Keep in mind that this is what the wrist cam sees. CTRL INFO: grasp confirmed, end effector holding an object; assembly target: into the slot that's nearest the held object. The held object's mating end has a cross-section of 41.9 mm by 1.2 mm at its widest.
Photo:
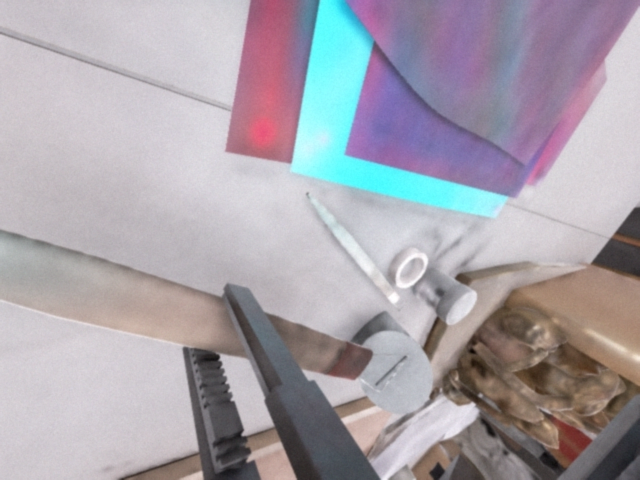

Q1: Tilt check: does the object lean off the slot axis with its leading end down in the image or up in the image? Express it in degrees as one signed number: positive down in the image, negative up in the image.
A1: 13
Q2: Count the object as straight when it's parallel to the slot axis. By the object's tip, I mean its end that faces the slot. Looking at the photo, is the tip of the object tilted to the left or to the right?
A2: To the right.
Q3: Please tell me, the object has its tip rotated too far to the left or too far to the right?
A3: Too far to the right.
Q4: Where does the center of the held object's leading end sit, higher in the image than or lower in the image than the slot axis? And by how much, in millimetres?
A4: 0.6 mm lower
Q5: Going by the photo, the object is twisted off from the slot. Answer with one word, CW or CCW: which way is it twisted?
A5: CCW
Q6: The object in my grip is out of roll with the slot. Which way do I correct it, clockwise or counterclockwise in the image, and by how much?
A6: Clockwise, by 6°.
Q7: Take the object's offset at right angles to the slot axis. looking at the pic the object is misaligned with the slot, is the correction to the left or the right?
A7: to the left
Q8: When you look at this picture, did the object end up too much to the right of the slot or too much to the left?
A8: right
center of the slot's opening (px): (392, 369)
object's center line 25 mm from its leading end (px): (378, 369)
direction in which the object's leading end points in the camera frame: [0.70, 0.47, 0.54]
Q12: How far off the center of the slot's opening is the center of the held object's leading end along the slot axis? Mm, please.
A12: Can't tell exactly from nearly end-on: probably 7 to 34 mm. A look from the side would settle it.
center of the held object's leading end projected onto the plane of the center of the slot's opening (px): (396, 370)
